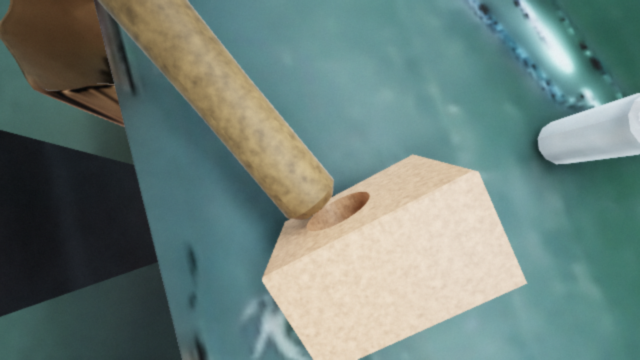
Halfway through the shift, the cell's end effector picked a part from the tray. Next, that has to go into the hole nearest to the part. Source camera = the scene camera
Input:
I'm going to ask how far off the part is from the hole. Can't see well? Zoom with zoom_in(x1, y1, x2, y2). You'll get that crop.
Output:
zoom_in(140, 0, 420, 280)
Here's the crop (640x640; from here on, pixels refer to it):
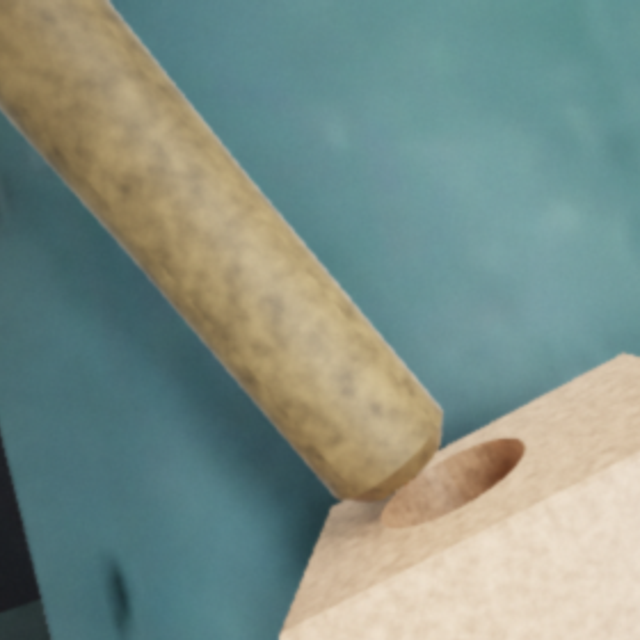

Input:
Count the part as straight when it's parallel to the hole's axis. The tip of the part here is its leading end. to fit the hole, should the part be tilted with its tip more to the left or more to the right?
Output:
left

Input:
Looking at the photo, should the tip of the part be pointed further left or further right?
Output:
It should be pointed further left.

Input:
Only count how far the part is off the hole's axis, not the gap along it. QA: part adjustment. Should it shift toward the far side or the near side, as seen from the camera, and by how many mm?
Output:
Near side, 4.0 mm

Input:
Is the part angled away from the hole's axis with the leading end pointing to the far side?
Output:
yes

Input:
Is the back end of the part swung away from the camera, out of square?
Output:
No
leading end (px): x=401, y=467
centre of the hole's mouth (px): x=451, y=480
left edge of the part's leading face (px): x=355, y=504
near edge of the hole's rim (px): x=467, y=503
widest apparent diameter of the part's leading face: 118 px
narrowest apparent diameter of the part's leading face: 36 px
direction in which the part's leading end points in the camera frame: [0.62, 0.75, 0.24]
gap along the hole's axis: 4.0 mm
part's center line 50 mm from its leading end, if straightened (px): x=208, y=130
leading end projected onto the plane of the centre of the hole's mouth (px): x=415, y=491
